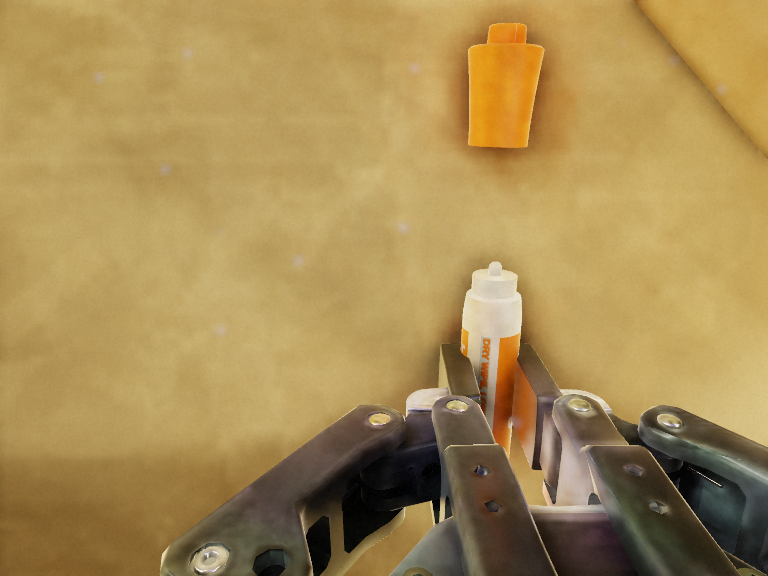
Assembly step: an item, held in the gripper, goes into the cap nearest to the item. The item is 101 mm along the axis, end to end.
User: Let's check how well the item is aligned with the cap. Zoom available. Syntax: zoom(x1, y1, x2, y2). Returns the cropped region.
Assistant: zoom(390, 50, 750, 410)
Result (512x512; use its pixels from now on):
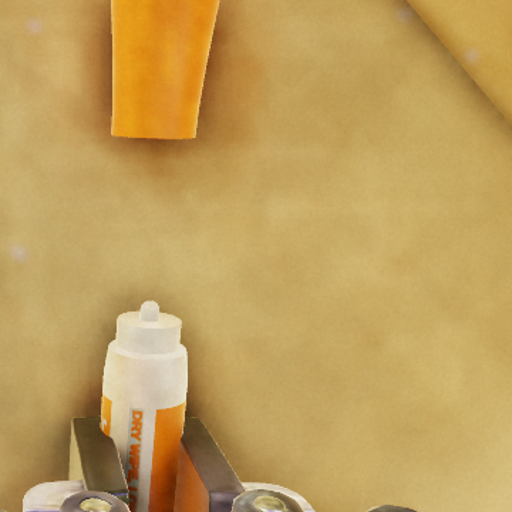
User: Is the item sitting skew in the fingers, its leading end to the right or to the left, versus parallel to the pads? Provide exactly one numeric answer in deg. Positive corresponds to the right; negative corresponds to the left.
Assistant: 0
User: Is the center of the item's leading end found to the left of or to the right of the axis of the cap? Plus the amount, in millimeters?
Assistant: 2.4 mm right
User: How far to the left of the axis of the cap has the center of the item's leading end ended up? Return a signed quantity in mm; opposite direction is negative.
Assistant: -2.4
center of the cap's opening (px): (152, 135)
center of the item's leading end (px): (150, 300)
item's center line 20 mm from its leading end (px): (143, 393)
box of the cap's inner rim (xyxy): [115, 133, 191, 138]
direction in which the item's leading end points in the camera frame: [0.01, -0.95, -0.31]
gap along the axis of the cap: 32.0 mm
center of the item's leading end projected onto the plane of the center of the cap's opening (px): (166, 136)
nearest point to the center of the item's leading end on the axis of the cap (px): (138, 300)
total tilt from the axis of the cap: 1 degree
